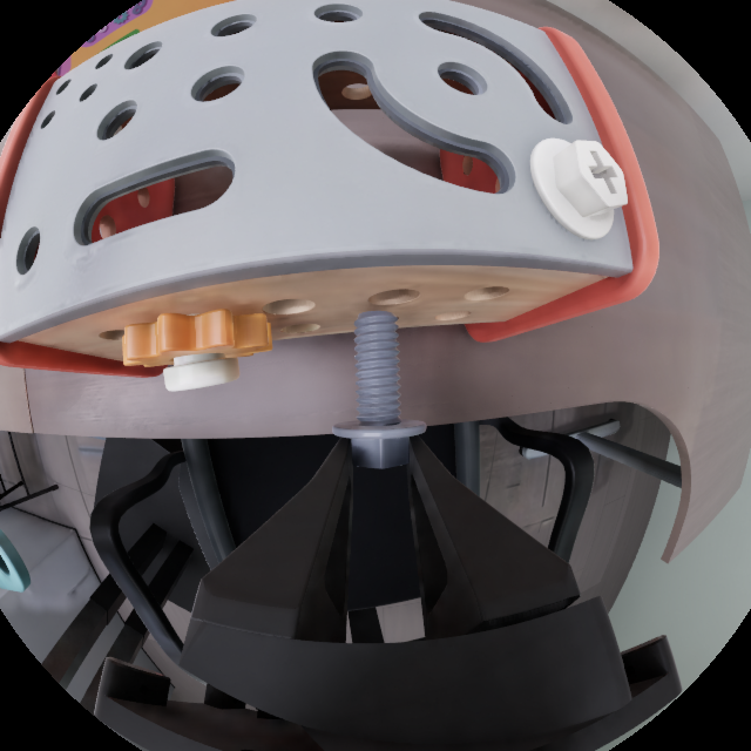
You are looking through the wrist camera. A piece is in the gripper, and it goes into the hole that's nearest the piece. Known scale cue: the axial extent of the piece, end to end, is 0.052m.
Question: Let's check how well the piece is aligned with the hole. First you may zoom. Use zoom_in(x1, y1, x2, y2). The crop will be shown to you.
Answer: zoom_in(290, 220, 530, 460)
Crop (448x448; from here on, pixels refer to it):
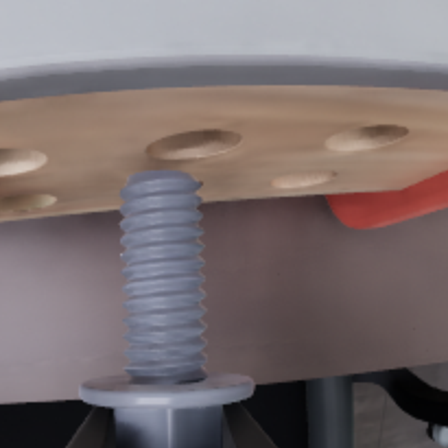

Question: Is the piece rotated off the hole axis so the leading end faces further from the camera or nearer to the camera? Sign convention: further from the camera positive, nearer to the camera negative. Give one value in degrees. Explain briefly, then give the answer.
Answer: If it were straight, the piece would be seen about 76° from end-on
It's seen about 76° from end-on
Its tail end leans 76 - 76 = 0°
So: 0

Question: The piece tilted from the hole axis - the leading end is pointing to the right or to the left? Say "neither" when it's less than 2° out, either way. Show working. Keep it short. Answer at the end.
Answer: Leading end at [162, 178]
50 mm back along its center line: [170, 439]
If it were straight, that would be at [192, 438]
The difference has a component of 22.2 px to the left
At about 5.26 px/mm, that's 22.2 / 5.26 = 4.2 mm
Its tail end leans asin(4.2 / 50) = 5° that way, so its leading end points to the right
So: Right

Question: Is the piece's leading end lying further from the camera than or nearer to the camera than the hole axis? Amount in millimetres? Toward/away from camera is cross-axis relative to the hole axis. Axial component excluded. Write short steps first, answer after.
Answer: Leading end at [162, 178], hole at [194, 145]
Gap along the axis ≈ 3.3 mm
Pushed straight in, it lands at [160, 161]
Its miss has a component of 12.1 px further from the camera
Scale that way ≈ 1.47 px/mm
Offset = 12.1 / 1.47 = 8.2 mm
So: 8.2 mm further

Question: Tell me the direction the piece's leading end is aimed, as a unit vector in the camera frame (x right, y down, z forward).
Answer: [-0.03, -1.00, 0.05]
